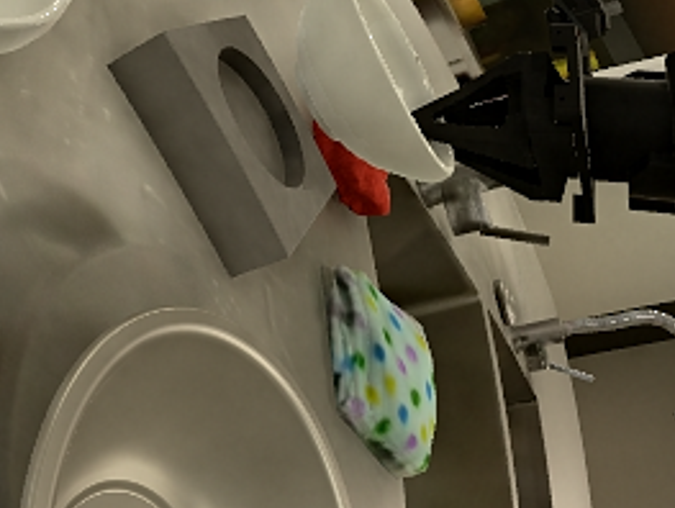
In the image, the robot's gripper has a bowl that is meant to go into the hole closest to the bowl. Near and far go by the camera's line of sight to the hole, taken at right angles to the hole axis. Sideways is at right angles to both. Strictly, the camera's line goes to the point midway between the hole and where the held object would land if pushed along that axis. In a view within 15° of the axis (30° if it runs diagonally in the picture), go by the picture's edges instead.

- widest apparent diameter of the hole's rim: 158 px
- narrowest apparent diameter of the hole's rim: 51 px
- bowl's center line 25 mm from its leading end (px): (360, 83)
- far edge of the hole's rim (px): (285, 107)
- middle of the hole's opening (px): (264, 116)
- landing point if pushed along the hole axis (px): (278, 117)
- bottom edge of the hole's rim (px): (299, 186)
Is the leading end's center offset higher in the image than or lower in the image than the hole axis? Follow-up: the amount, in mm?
4 mm lower
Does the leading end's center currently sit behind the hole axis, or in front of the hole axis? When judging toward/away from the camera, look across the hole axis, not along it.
behind
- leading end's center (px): (318, 100)
